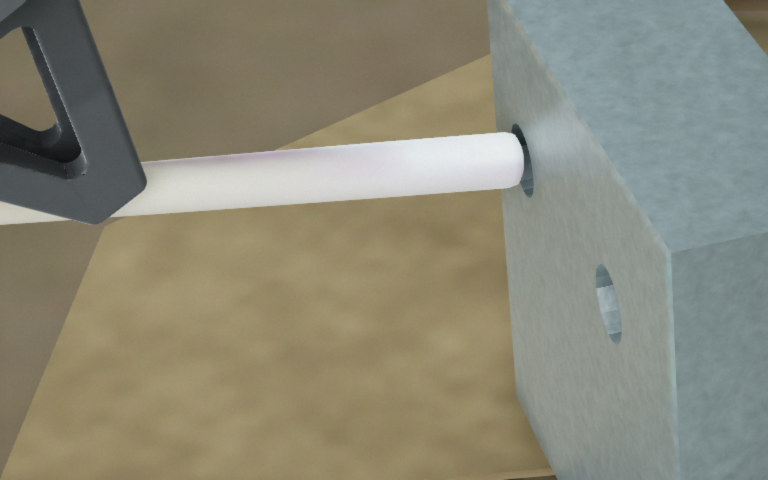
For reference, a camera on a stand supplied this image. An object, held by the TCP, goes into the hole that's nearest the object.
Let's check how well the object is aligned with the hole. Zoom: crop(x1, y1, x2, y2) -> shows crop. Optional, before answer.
crop(320, 0, 590, 270)
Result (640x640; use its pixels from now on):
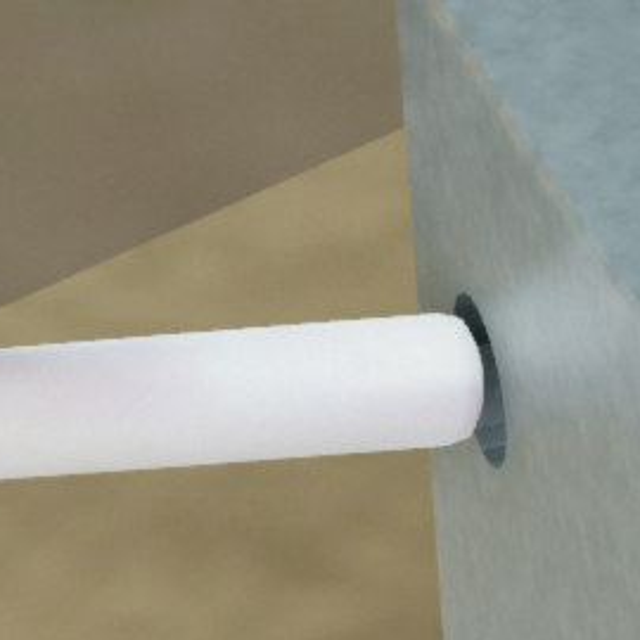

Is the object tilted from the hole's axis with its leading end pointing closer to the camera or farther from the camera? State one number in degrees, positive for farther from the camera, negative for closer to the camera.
6.4

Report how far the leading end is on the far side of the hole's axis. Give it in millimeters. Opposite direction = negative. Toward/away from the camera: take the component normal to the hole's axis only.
-2

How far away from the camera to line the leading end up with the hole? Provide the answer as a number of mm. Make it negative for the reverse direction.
2

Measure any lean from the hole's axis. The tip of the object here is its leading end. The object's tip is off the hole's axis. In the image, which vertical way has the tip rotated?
Down

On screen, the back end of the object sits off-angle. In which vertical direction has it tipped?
Up

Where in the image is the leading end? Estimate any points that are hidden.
[468, 377]

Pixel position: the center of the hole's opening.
[479, 380]

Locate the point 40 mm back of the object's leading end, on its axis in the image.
[40, 411]

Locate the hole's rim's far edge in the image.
[460, 384]

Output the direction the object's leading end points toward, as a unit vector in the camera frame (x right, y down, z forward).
[0.96, -0.08, 0.27]

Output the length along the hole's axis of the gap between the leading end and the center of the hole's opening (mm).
1 mm

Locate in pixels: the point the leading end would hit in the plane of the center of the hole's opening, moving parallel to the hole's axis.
[483, 374]

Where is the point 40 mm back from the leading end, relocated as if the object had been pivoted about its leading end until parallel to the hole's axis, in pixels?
[38, 465]
